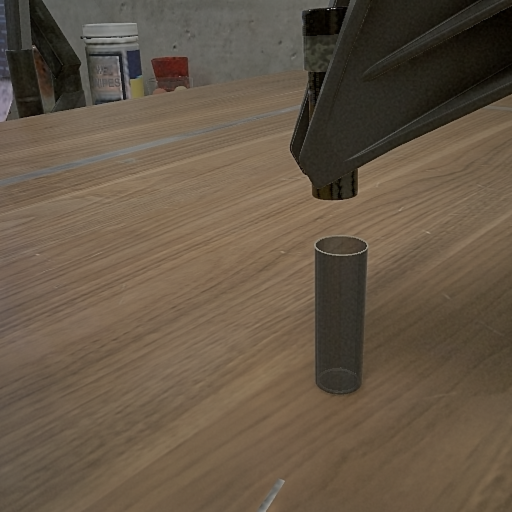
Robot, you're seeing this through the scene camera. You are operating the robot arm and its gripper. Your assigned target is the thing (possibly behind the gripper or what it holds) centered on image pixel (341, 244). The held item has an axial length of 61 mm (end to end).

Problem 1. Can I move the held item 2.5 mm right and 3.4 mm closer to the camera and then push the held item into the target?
Not yet. Tilt the held item's upper end 2.8 degrees closer to the camera, pivoting on its bottom. Then make that move, and push it straight in.
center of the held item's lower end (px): (334, 195)
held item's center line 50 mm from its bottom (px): (331, 43)
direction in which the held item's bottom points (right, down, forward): [0.06, 0.94, 0.34]
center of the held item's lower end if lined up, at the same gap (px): (342, 197)
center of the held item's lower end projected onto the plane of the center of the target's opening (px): (334, 241)
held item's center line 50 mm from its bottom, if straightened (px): (337, 43)
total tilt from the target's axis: 3.4 degrees
